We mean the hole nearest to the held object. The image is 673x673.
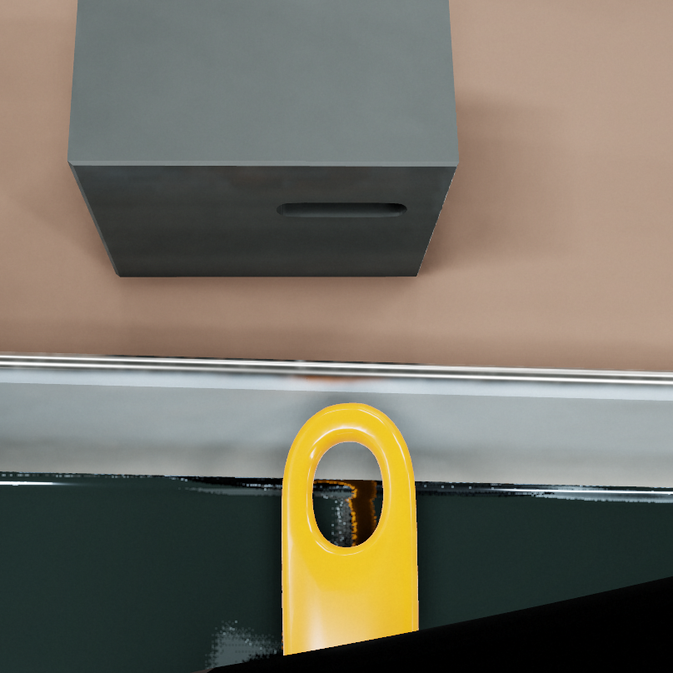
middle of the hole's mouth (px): [341, 210]
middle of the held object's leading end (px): [346, 403]
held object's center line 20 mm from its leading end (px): [347, 545]
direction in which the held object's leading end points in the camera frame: [0.00, -0.96, 0.29]
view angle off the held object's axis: 74°
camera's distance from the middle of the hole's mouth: 14.3 cm
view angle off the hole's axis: 63°
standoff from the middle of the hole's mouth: 30.6 mm
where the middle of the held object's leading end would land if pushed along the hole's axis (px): [341, 207]

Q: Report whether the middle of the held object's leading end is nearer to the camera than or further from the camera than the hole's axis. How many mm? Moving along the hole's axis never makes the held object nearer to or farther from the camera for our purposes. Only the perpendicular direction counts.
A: 0.8 mm nearer

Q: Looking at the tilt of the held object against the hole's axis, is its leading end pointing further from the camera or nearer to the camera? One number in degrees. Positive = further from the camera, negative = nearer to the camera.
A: 1

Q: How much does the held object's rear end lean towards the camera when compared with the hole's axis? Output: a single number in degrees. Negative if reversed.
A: 1

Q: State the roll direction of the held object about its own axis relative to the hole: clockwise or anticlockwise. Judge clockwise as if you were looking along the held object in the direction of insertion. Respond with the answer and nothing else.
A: anticlockwise

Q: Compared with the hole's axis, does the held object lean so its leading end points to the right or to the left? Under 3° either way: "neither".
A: neither

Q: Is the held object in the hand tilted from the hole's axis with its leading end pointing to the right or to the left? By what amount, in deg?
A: 1° right
